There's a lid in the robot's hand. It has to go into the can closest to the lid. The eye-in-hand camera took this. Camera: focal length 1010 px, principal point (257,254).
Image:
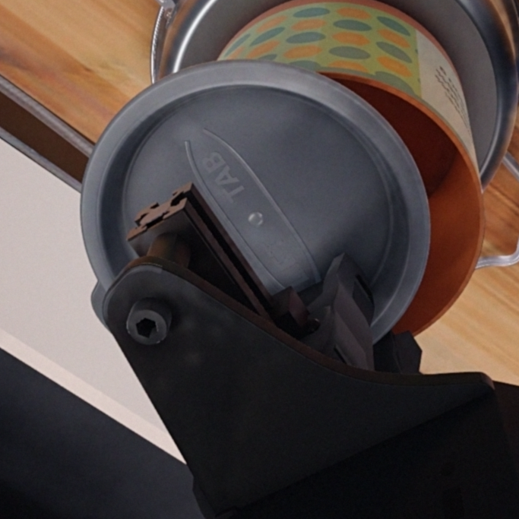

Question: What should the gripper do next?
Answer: Tilt the lid's rear end 3.0 deg right, pivoting on its leading end. Move the lid 12 mm right. Then guide it straight in.
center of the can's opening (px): (319,227)
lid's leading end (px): (256,218)
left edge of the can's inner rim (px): (162,207)
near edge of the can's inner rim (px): (341,77)
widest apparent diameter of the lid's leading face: 281 px
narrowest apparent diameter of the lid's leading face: 251 px
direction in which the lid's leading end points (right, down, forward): [0.14, -0.46, 0.88]
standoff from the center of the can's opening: 2 mm
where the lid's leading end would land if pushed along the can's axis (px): (257,213)
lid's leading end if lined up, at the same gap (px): (318,233)
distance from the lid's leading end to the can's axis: 12 mm
